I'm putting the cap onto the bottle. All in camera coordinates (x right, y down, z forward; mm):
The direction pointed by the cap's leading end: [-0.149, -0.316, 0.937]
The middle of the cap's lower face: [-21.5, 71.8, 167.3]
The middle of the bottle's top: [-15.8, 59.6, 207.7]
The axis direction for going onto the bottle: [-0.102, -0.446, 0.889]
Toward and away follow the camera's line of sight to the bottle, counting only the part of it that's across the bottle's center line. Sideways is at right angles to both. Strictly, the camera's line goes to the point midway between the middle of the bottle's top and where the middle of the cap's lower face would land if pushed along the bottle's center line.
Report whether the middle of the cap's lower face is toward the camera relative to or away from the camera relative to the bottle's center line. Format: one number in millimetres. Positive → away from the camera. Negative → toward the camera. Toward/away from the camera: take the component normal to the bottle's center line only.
-7
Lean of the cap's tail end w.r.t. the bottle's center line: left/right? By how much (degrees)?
Right, 3°
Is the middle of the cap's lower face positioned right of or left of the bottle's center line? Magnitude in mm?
Left, 10 mm
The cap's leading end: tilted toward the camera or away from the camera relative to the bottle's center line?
Away
